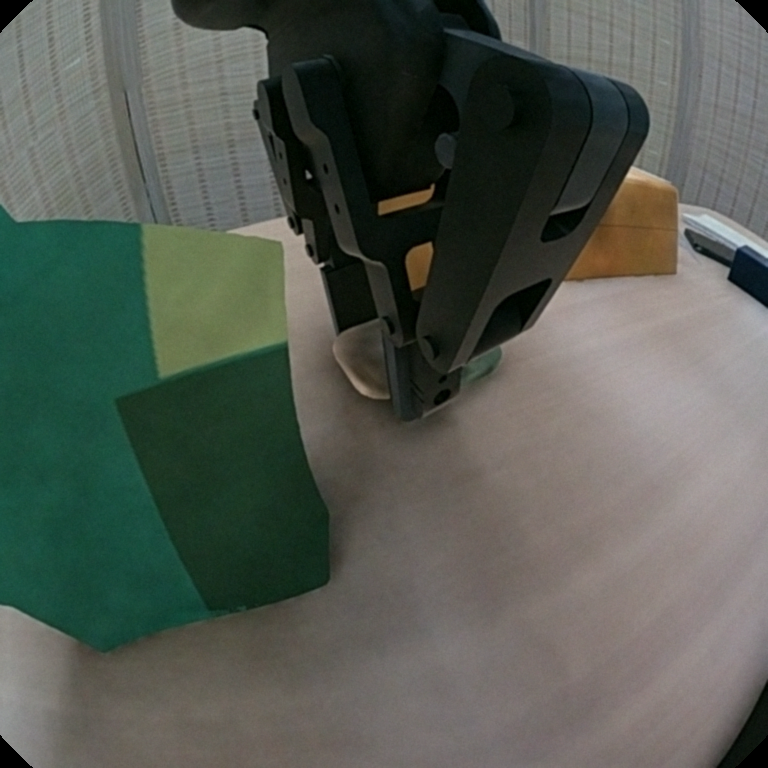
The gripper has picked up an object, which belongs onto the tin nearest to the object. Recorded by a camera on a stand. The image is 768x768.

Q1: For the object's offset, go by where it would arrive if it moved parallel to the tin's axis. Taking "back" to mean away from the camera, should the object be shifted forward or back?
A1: back

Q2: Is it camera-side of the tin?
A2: Yes.

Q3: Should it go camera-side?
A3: No.

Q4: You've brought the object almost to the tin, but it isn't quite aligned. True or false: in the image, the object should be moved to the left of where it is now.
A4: False

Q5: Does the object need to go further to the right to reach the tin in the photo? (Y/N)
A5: Y
